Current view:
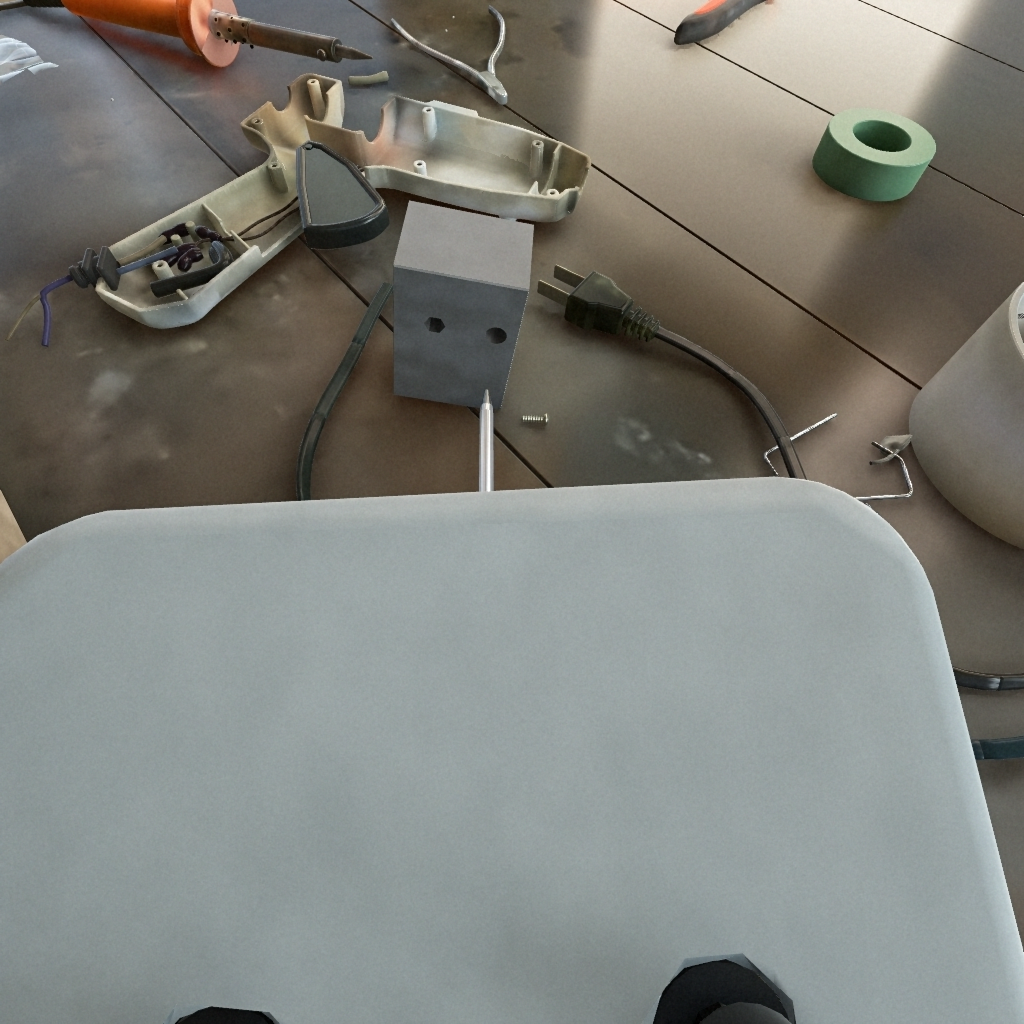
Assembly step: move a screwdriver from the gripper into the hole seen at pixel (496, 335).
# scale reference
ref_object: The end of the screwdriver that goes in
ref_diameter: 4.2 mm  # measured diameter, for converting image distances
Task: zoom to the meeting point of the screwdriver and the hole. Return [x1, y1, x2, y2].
[410, 290, 610, 490]
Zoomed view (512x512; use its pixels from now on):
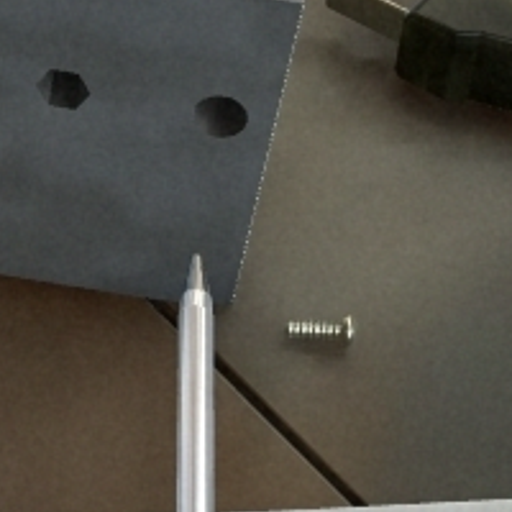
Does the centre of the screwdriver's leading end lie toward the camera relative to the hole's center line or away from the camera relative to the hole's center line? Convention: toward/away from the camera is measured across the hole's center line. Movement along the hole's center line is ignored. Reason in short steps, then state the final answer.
Leading end at (196, 256), hole at (220, 117)
Gap along the axis ≈ 14.6 mm
Pushed straight in, it lands at (205, 171)
Its miss has a component of 56.2 px away from the camera
Scale that way ≈ 5.74 px/mm
Offset = 56.2 / 5.74 = 9.8 mm
=> Away
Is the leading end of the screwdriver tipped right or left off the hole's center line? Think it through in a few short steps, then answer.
Leading end at (196, 256)
30 mm back along its center line: (196, 455)
If it were straight, that would be at (174, 451)
The difference has a component of 22.4 px right
At about 8.59 px/mm, that's 22.4 / 8.59 = 2.6 mm
Its rear end leans asin(2.6 / 30) = 5° that way, so its leading end points left
=> Left
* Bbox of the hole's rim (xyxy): [192, 95, 247, 137]
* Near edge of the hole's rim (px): (222, 95)
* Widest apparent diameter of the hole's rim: 55 px
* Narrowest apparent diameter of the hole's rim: 41 px
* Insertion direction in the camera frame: [0.06, -0.86, 0.51]
